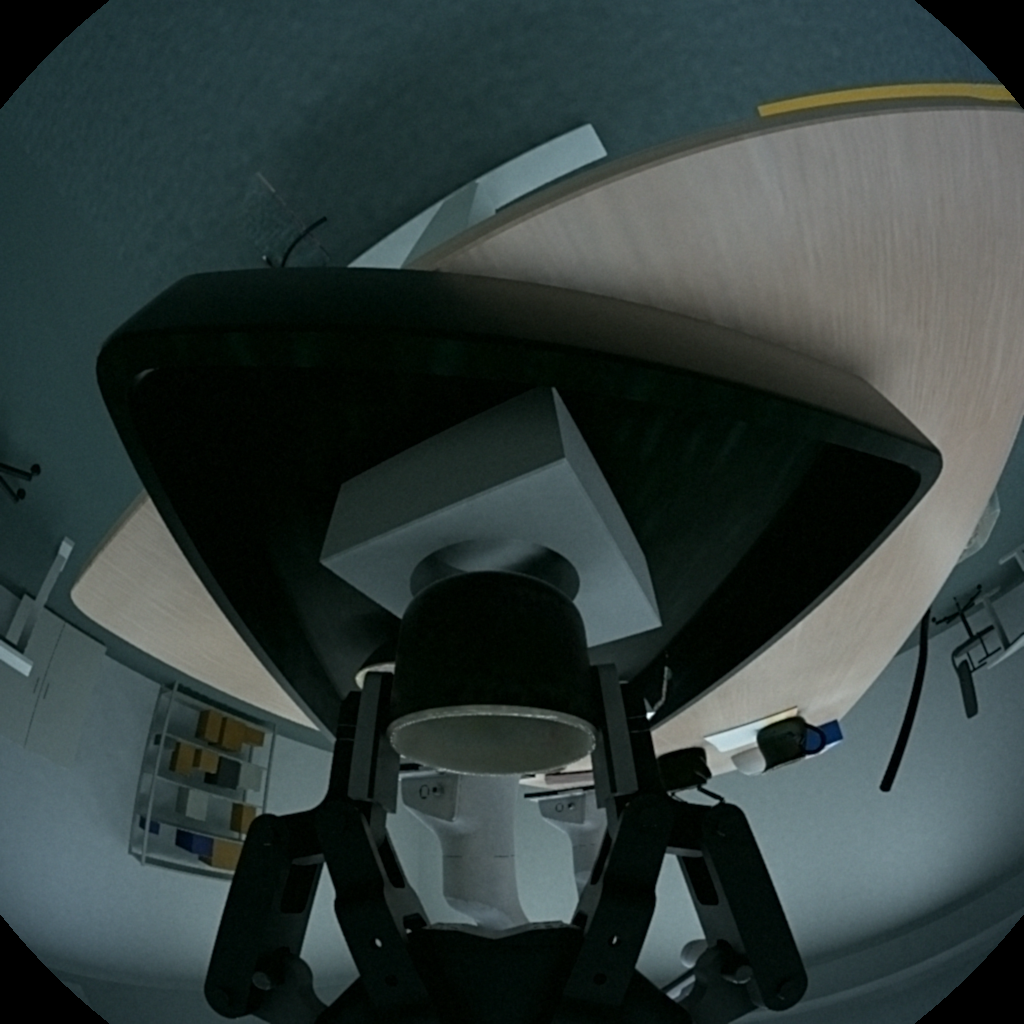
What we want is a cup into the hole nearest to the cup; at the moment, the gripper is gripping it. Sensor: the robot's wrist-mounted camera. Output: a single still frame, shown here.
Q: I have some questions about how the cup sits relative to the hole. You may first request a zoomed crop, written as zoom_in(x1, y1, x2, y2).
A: zoom_in(350, 510, 730, 890)
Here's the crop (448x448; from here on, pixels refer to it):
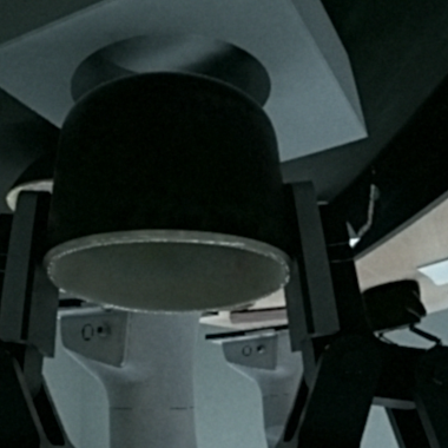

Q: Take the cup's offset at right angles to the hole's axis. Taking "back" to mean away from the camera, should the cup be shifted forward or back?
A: back

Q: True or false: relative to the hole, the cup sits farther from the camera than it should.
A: False

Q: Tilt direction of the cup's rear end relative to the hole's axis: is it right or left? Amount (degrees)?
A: left, 1°

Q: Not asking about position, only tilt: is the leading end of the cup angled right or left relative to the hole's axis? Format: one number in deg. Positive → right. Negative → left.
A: 1

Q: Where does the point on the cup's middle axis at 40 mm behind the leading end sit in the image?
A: (166, 268)

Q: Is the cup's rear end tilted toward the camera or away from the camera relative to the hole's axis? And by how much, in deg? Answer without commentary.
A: toward, 6°

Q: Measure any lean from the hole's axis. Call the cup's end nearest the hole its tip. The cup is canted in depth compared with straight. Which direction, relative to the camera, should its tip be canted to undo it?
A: Toward the camera

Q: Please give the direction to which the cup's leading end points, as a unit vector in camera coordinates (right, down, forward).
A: [-0.01, -0.67, 0.74]

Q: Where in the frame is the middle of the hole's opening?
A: (170, 96)

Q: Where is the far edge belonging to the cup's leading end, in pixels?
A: (169, 174)

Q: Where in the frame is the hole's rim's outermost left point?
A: (70, 96)

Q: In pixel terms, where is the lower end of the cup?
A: (168, 128)

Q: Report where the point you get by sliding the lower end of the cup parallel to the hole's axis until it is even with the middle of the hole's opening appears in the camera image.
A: (167, 90)

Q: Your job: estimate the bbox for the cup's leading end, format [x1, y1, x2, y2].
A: [74, 66, 262, 174]

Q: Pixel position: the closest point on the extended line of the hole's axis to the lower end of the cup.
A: (171, 133)
